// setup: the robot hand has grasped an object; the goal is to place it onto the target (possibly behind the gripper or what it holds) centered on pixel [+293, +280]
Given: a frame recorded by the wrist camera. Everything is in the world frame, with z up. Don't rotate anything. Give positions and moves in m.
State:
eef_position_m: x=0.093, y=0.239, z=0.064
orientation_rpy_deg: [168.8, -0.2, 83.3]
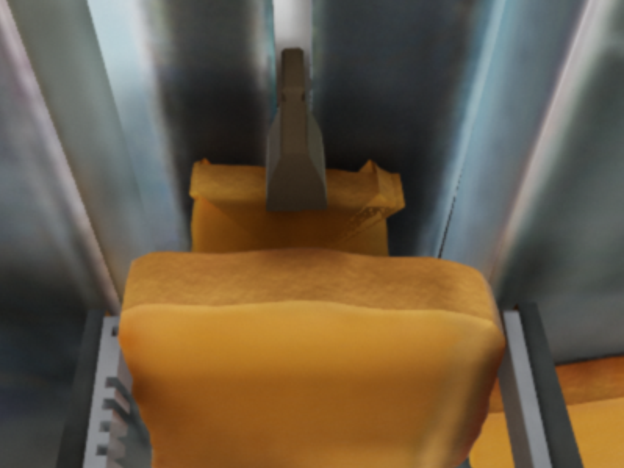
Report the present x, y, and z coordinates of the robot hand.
x=0.093, y=0.239, z=0.064
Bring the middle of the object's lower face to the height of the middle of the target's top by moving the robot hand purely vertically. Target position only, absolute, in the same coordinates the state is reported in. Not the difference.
x=0.093, y=0.239, z=0.023
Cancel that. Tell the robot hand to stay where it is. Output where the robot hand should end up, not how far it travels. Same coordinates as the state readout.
x=0.093, y=0.239, z=0.064
